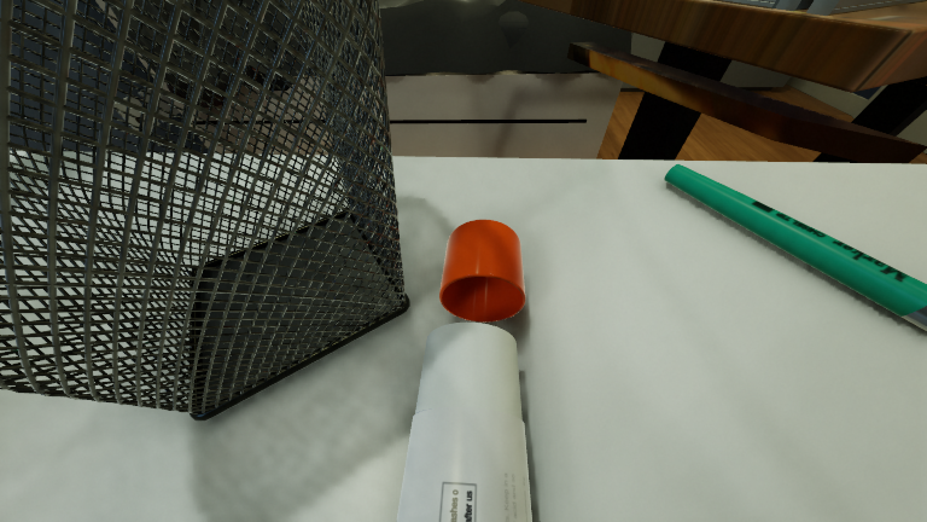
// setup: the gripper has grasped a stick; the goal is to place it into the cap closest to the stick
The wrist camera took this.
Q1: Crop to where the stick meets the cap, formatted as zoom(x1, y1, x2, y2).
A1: zoom(270, 162, 630, 522)
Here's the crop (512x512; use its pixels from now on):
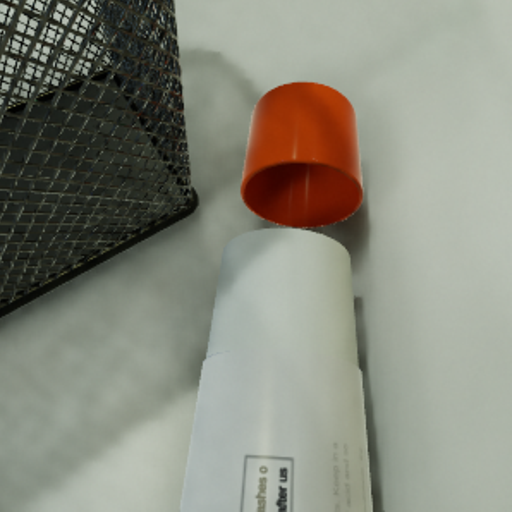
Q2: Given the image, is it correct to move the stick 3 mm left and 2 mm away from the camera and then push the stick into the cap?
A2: No. That move goes the wrong way. Move the stick 3 mm right and 2 mm away from the camera. Then push it straight in.
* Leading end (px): (285, 260)
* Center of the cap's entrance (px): (301, 198)
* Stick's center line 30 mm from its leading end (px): (278, 455)
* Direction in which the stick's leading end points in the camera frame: [0.06, -0.74, 0.67]
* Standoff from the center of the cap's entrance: 16 mm
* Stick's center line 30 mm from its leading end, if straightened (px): (274, 455)
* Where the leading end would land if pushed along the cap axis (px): (289, 193)
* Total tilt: 2°
